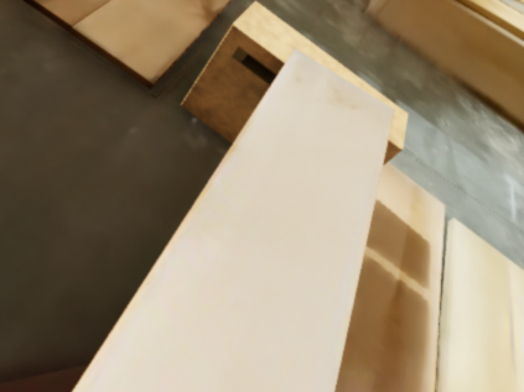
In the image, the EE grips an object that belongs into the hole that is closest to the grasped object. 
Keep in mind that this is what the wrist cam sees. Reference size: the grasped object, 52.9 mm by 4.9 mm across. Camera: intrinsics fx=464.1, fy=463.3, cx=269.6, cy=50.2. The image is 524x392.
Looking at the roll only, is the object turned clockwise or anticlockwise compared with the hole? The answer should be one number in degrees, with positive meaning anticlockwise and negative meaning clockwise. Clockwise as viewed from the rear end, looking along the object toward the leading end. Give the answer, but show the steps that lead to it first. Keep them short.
Across its leading end, its midline runs from (292, 51) to (392, 112)
Matched to the hole, that would run from (295, 47) to (388, 116)
So it's rolled about 7° anticlockwise
Answer: 7

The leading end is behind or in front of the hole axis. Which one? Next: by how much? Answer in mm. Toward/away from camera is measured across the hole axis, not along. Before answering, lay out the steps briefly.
Leading end at (342, 81), hole at (288, 91)
Gap along the axis ≈ 1.7 mm
Pushed straight in, it lands at (342, 79)
Its miss has a component of 34.0 px toward the viewer
Scale that way ≈ 1.74 px/mm
Offset = 34.0 / 1.74 = 19.5 mm
Answer: 19.5 mm in front

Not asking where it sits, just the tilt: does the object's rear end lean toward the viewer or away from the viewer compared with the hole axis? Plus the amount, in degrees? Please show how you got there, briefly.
Leading end at (342, 81)
50 mm back along its center line: (315, 147)
If it were straight, that would be at (314, 149)
The difference has a component of 1.9 px toward the viewer
At about 2.07 px/mm, that's 1.9 / 2.07 = 0.9 mm
Its rear end leans asin(0.9 / 50) = 1° that way, so its leading end points away from the viewer
Answer: 1° toward
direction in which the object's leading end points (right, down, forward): [0.33, -0.43, 0.84]
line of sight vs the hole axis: 37°
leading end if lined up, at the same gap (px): (287, 93)
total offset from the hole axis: 28.3 mm
